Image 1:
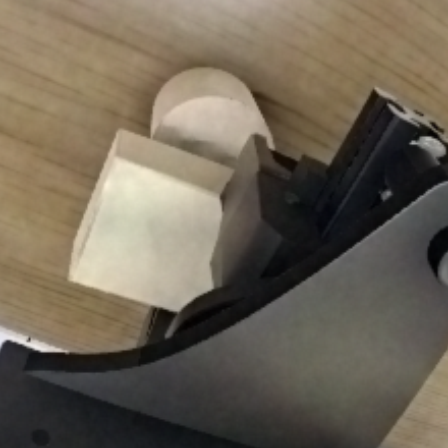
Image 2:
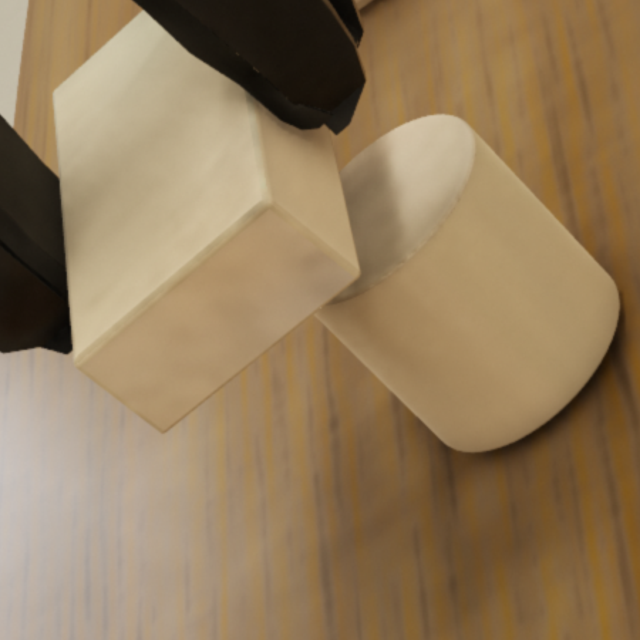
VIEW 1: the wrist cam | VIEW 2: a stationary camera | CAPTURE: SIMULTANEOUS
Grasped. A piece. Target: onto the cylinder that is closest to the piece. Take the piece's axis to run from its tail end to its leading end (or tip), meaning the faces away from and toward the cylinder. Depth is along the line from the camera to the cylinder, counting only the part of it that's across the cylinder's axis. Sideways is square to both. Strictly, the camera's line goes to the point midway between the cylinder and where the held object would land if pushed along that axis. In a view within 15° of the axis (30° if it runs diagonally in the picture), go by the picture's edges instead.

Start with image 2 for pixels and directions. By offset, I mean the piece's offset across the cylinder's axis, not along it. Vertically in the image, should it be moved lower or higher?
Higher
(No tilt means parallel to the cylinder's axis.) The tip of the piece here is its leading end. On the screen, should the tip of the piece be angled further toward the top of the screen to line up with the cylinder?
No
